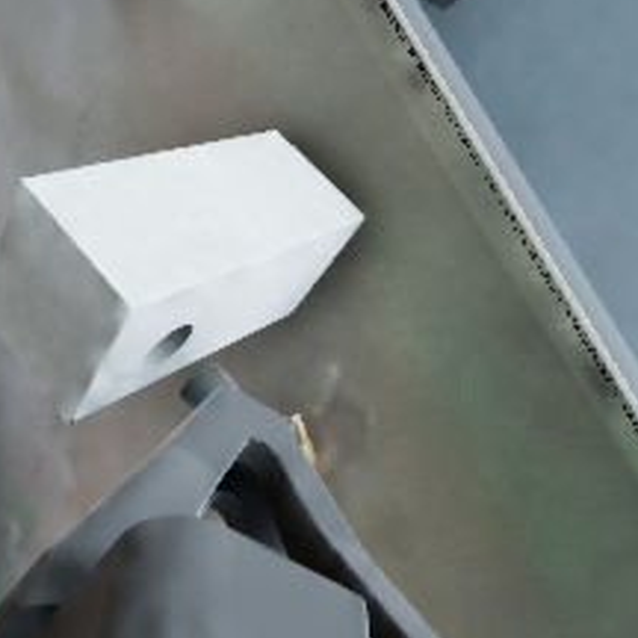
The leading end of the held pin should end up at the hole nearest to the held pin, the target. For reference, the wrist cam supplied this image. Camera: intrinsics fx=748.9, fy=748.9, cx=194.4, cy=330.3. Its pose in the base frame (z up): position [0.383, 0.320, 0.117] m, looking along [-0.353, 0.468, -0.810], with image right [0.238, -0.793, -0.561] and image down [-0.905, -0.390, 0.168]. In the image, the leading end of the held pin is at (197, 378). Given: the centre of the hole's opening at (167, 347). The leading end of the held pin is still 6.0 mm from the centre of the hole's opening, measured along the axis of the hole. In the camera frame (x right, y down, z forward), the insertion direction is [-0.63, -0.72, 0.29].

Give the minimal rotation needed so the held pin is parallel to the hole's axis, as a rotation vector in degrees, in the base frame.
[0, 0, -1]
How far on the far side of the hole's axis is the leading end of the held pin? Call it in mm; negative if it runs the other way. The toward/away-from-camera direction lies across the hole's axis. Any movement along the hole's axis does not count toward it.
9.9
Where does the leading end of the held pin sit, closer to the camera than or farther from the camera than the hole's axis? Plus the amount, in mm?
Farther, 9.9 mm
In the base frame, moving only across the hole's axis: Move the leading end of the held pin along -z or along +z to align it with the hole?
+z
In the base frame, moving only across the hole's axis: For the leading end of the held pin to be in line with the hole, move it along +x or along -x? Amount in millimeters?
+x, 4.9 mm
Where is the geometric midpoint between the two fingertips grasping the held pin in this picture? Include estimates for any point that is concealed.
(241, 424)
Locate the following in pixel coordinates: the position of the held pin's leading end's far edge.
(201, 383)
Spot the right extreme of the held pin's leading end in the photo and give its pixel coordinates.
(216, 362)
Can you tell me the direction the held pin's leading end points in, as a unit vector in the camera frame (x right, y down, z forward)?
[-0.64, -0.71, 0.30]
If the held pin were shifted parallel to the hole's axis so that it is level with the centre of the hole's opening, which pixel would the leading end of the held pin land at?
(178, 356)
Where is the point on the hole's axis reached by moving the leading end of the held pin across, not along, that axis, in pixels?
(187, 370)
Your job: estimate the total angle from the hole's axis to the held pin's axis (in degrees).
1°
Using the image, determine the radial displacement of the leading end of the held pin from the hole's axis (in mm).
9.9 mm
